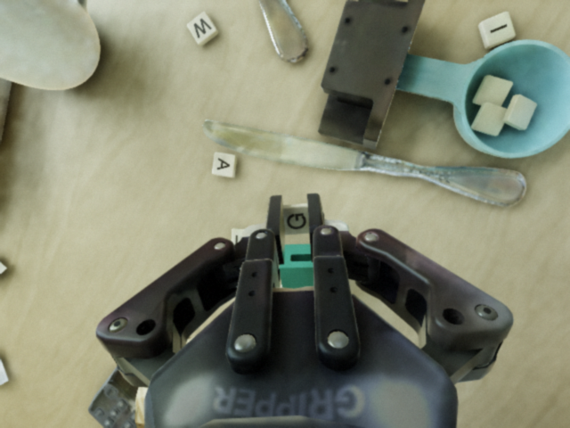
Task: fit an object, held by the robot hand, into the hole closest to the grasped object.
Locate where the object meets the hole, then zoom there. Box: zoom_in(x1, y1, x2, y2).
zoom_in(240, 190, 350, 300)
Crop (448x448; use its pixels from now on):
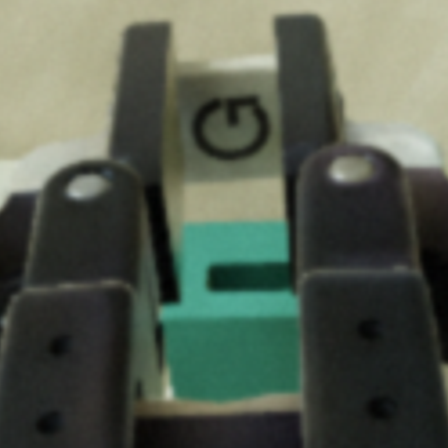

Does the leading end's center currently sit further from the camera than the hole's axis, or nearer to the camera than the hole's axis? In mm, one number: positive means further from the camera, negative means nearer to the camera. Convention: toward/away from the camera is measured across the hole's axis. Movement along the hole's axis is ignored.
-6.2

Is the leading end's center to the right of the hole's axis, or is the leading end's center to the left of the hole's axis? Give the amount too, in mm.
Left, 3.5 mm

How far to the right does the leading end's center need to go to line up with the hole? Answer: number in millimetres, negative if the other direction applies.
3.5

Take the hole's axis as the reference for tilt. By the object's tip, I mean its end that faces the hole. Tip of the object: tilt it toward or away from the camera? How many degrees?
Away, 6°

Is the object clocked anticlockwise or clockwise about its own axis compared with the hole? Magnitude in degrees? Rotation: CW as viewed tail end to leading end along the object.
Anticlockwise, 4 degrees
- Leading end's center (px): [236, 175]
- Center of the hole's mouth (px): [269, 276]
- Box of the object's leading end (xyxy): [175, 163, 298, 188]
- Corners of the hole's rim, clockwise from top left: [208, 264], [331, 260], [332, 289], [205, 292]
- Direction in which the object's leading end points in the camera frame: [0.11, 0.89, 0.45]
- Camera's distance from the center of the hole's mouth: 20.2 cm
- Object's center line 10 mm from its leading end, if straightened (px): [230, 121]
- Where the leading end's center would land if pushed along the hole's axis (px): [250, 304]
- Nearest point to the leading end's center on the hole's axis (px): [256, 149]
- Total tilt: 6 degrees
